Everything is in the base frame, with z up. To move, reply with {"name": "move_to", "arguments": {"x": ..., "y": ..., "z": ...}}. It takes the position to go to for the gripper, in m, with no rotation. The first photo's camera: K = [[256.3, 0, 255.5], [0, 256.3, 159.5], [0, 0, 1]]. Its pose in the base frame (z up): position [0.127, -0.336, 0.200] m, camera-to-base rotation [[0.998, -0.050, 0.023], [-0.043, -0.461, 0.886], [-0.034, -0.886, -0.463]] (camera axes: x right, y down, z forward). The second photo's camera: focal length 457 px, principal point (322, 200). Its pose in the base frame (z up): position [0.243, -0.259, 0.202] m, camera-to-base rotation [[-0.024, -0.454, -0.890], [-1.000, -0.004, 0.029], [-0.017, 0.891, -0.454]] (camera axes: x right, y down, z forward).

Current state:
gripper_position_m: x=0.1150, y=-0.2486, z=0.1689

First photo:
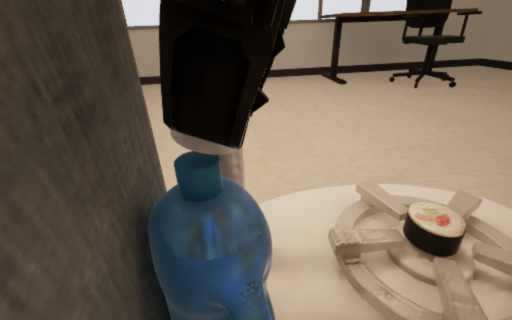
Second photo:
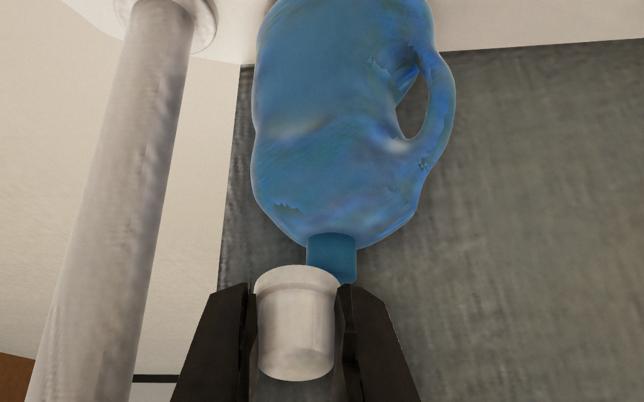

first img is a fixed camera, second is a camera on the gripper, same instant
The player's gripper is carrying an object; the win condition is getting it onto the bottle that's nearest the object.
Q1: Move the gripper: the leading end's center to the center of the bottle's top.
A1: {"name": "move_to", "arguments": {"x": 0.1126, "y": -0.2583, "z": 0.1652}}
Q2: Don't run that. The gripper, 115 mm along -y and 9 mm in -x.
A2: {"name": "move_to", "arguments": {"x": 0.1060, "y": -0.3636, "z": 0.1689}}
